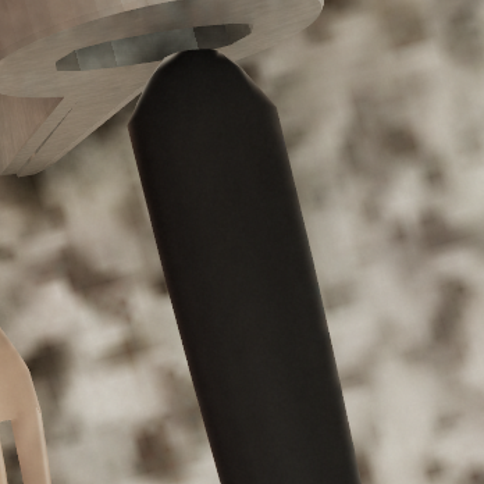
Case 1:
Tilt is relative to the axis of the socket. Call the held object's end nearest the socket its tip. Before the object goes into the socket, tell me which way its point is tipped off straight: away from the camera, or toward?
Away
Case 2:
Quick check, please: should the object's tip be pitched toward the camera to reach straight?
Yes
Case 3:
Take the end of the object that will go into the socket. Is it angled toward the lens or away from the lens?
Away from the lens
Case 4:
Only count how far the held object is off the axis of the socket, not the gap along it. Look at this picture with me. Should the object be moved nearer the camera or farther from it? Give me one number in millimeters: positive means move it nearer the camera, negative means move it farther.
+4.3 mm
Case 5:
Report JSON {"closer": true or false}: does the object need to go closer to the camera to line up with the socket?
{"closer": true}
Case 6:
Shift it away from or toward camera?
Toward
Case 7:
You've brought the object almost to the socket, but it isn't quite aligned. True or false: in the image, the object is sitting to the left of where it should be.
False
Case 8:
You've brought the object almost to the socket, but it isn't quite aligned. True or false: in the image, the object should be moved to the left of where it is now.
True
